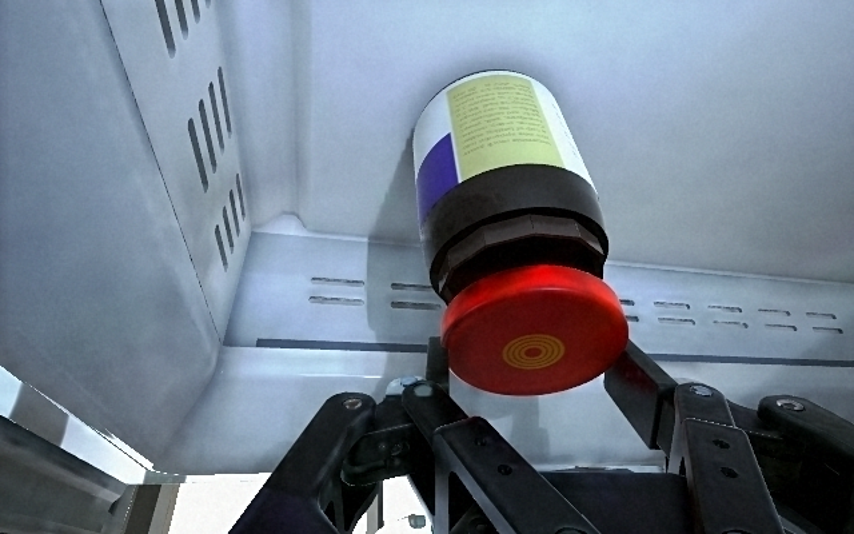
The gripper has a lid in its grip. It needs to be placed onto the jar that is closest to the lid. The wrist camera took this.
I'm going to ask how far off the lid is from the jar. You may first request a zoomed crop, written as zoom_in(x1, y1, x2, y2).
zoom_in(370, 160, 630, 420)
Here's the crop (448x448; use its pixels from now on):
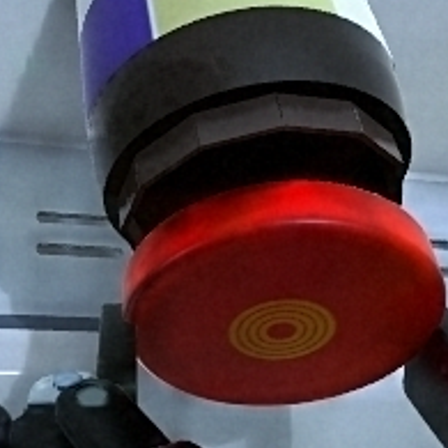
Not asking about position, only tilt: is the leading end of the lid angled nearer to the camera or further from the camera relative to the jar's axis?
further
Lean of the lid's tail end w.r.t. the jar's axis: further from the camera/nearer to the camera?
nearer
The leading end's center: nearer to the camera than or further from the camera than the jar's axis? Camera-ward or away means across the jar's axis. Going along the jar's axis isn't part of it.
further
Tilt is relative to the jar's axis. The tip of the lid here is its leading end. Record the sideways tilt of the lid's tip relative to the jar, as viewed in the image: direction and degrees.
Right, 1.8°
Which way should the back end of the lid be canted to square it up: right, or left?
It should be canted right.
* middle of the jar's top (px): [261, 218]
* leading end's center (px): [273, 287]
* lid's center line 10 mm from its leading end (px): [280, 326]
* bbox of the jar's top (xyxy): [123, 127, 405, 285]
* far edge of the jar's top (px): [275, 281]
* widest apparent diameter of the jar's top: 287 px
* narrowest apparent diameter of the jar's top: 148 px
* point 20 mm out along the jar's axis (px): [282, 307]
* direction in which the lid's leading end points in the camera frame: [0.02, -0.70, 0.72]
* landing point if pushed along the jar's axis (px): [264, 251]
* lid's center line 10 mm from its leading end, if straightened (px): [283, 330]
